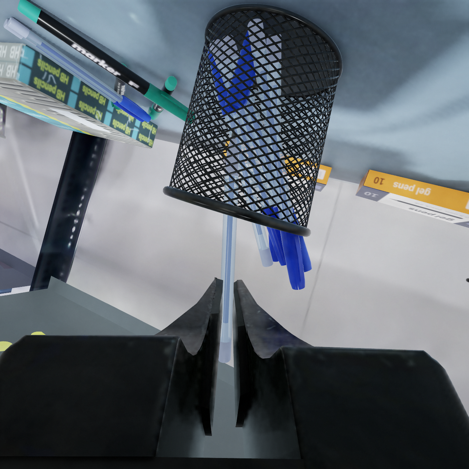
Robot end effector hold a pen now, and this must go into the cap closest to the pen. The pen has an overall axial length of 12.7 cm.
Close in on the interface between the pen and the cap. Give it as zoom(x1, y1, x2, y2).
zoom(180, 60, 290, 170)
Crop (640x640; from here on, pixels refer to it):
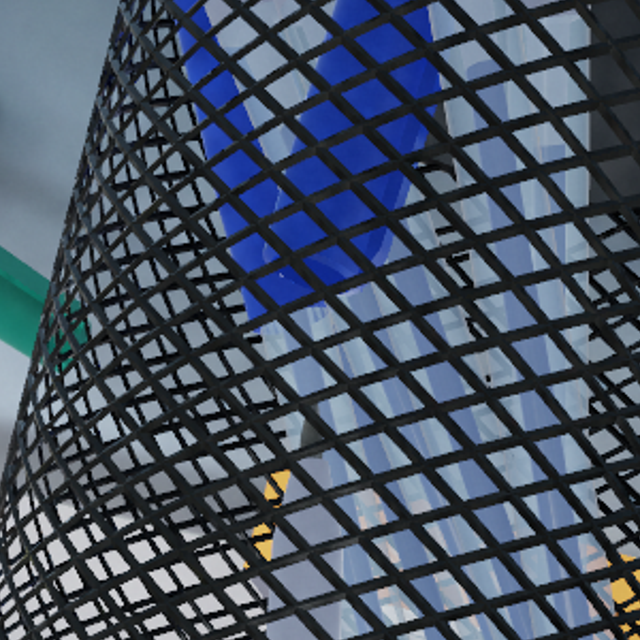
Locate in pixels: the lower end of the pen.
[313, 393]
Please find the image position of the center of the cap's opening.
[311, 274]
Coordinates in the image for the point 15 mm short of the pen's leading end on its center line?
[306, 564]
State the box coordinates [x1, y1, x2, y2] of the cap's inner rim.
[271, 253, 350, 293]
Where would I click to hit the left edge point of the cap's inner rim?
[271, 260]
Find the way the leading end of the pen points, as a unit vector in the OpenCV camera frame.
[0.04, -0.99, -0.09]
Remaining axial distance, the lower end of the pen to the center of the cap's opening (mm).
10.8 mm
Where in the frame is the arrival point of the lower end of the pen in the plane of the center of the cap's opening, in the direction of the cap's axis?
[348, 273]
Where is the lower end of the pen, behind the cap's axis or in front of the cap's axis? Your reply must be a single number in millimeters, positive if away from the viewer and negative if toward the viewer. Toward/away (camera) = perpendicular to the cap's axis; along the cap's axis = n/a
-3.3
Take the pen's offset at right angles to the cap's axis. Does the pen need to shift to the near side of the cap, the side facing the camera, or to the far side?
far
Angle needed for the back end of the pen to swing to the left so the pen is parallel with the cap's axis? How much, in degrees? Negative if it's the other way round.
14
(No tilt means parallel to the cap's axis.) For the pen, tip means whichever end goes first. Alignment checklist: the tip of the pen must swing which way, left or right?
right
